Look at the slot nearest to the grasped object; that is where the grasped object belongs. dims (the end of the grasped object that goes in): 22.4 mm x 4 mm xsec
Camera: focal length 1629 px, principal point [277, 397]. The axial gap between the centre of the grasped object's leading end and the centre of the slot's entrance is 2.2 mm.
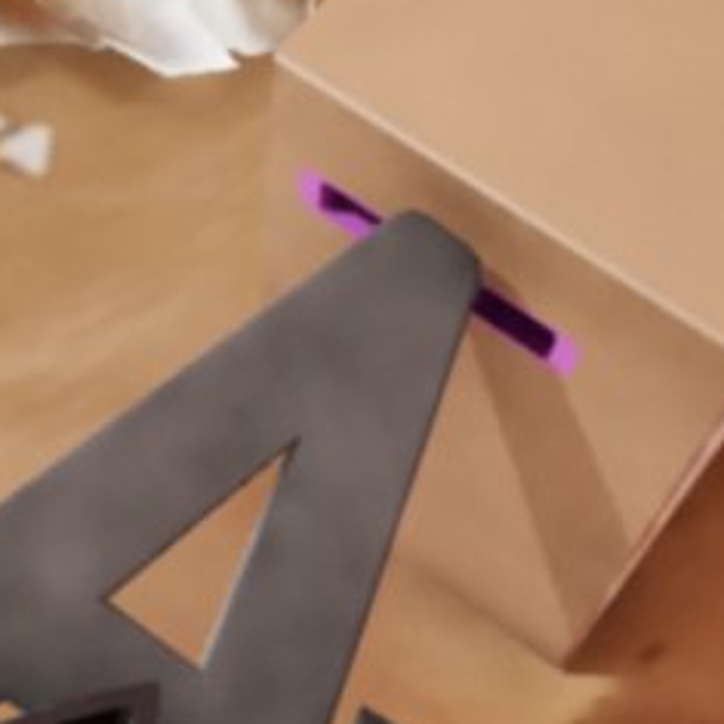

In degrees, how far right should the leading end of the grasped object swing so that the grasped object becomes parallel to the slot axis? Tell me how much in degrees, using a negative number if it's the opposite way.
+4
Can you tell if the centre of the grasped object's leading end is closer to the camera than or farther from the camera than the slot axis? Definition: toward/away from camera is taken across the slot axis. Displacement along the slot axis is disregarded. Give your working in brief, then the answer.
Leading end at [443, 237], slot at [433, 270]
Gap along the axis ≈ 2.2 mm
Pushed straight in, it lands at [460, 217]
Its miss has a component of 56.9 px closer to the camera
Scale that way ≈ 6.32 px/mm
Offset = 56.9 / 6.32 = 9.0 mm
Answer: Closer
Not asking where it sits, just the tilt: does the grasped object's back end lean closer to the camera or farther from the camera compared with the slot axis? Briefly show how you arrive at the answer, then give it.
If it were straight, the grasped object would be seen about 60° from end-on
It's seen about 64° from end-on
Its back end leans 64 - 60 = 4° farther from the camera, so its leading end points closer to the camera
Answer: Farther
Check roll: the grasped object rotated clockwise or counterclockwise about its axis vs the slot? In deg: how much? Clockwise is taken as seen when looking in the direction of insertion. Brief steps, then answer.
Across its leading end, its midline runs from [400, 204] to [485, 270]
Matched to the slot, that would run from [398, 210] to [489, 264]
So it's rolled about 16° clockwise
Answer: Clockwise, 16°
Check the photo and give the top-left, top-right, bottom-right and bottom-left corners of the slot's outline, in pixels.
[321, 179], [558, 334], [547, 361], [318, 210]
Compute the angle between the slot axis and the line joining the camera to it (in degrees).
62°
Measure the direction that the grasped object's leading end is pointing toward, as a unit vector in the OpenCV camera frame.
[0.57, -0.76, 0.31]
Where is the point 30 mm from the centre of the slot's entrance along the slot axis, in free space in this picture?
[202, 543]
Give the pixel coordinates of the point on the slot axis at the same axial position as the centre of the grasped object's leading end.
[417, 288]
